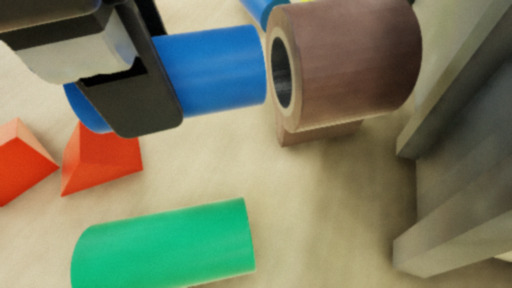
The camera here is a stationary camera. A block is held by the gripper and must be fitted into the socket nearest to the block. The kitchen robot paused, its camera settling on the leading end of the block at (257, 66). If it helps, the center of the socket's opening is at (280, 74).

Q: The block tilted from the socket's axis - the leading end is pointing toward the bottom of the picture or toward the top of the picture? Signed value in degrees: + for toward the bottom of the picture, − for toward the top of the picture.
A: 0
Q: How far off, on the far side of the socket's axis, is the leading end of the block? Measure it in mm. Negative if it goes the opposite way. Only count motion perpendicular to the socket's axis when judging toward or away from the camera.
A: -15.0
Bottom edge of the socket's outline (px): (284, 108)
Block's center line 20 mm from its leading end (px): (204, 74)
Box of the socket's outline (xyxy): [271, 36, 291, 108]
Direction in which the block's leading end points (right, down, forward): [0.97, -0.19, 0.13]
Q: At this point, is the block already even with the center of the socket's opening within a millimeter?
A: No
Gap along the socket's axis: 12.7 mm
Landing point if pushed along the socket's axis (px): (289, 61)
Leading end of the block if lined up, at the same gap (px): (252, 78)
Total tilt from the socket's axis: 0 deg
